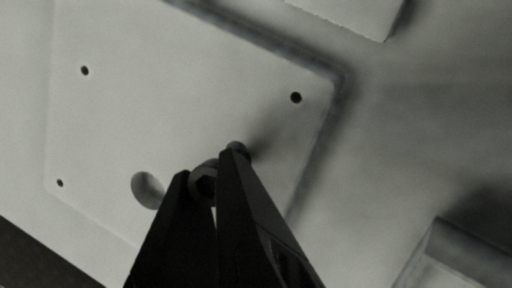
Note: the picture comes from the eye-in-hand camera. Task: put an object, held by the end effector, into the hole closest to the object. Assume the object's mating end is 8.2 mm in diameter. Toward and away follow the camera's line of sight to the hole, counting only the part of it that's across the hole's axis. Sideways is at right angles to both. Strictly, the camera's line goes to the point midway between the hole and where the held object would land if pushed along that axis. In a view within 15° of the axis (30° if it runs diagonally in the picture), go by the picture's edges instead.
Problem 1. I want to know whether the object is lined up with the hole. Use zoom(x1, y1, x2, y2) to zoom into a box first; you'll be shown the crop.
zoom(180, 100, 290, 210)
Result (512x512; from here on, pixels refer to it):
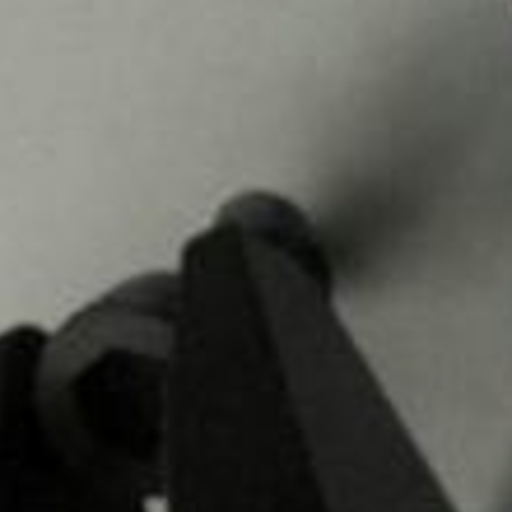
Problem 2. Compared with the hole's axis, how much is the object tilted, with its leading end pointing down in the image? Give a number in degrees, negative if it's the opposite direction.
1
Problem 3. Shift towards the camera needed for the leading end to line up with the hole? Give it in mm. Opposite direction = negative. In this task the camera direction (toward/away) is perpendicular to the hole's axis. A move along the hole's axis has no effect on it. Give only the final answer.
-1.6
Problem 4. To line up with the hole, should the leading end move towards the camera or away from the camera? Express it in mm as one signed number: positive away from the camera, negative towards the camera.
1.6
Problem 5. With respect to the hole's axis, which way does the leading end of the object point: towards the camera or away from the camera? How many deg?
away, 13°
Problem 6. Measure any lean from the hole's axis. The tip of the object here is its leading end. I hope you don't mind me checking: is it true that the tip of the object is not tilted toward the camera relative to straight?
Yes
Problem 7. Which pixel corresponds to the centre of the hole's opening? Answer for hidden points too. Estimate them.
(266, 246)
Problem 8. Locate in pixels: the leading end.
(280, 281)
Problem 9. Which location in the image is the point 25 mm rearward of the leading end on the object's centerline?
(146, 388)
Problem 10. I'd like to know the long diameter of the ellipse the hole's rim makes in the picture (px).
119 px
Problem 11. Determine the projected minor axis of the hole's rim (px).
93 px
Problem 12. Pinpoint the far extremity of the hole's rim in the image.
(230, 276)
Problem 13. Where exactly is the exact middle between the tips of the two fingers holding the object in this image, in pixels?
(157, 316)
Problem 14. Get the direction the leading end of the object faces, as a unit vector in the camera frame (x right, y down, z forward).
[0.31, -0.24, 0.92]
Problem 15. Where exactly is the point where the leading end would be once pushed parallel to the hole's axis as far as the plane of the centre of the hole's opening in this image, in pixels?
(301, 263)
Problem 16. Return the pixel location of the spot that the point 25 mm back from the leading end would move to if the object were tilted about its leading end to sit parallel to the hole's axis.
(95, 438)
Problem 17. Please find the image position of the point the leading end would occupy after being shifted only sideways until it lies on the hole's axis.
(244, 264)
